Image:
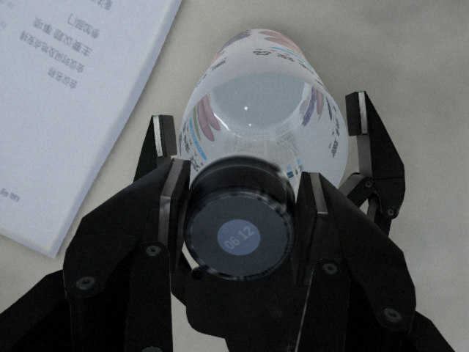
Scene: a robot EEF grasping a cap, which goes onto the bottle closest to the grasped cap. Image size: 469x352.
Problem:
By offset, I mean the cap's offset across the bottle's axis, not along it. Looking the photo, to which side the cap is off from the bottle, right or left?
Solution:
Left
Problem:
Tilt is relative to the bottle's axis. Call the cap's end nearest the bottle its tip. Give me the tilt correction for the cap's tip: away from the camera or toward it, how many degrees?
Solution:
Away from the camera, 5.9°
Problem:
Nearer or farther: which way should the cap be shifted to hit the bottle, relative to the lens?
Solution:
Farther
